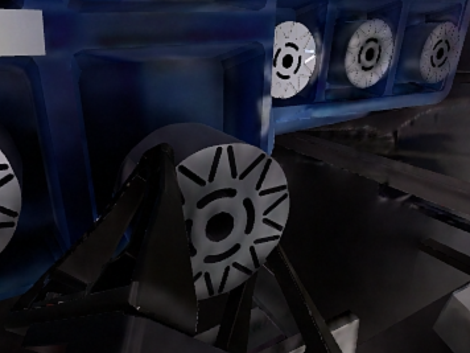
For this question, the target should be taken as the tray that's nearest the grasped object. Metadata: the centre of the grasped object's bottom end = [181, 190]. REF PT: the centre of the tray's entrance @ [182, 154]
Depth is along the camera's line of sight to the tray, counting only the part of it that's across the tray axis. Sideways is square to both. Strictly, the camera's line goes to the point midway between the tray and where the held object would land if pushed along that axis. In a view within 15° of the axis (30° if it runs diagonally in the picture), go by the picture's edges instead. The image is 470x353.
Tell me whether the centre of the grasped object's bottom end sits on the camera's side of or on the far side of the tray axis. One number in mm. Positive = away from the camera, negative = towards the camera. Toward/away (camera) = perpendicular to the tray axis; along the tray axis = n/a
12
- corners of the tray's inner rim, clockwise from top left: [67, 49], [266, 40], [256, 222], [99, 266]
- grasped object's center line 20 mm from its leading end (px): [198, 206]
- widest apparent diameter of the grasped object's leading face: 139 px
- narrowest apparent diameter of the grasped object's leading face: 115 px
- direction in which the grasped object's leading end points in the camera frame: [-0.39, -0.33, 0.86]
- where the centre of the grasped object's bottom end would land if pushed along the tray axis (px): [179, 188]
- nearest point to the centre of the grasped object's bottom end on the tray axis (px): [184, 156]
